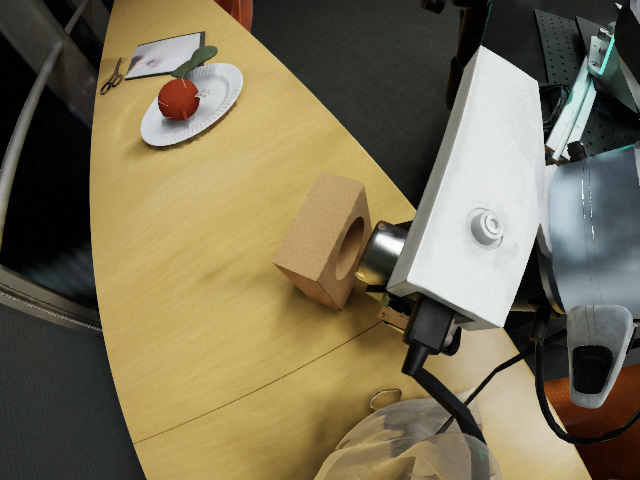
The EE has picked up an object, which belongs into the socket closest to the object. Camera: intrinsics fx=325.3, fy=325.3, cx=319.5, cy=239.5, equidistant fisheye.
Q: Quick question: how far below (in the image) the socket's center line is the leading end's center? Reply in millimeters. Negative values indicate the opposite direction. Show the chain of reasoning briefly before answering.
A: Leading end at (366, 247), socket at (350, 248)
Gap along the axis ≈ 10.9 mm
Pushed straight in, it lands at (355, 243)
Its miss has a component of 6.5 px toward the top of the picture
Scale that way ≈ 1.11 px/mm
Offset = 6.5 / 1.11 = 5.9 mm
=> -5.9
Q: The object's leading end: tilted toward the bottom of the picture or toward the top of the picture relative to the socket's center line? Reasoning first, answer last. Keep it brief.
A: Leading end at (366, 247)
20 mm back along its center line: (386, 256)
If it were straight, that would be at (387, 254)
The difference has a component of 1.8 px toward the bottom of the picture
At about 1.12 px/mm, that's 1.8 / 1.12 = 1.6 mm
Its back end leans asin(1.6 / 20) = 5° that way, so its leading end points toward the top of the picture
=> up
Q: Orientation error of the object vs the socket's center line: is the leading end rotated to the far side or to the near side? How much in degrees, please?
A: near side, 10°
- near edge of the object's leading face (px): (365, 247)
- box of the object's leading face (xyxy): [353, 219, 379, 275]
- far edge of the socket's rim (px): (358, 251)
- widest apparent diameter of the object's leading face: 61 px
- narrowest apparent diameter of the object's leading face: 3 px
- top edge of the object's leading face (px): (379, 219)
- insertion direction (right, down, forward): [-0.88, -0.33, 0.35]
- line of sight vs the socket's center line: 75°
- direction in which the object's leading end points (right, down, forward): [-0.89, -0.41, 0.19]
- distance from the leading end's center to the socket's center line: 12.2 mm
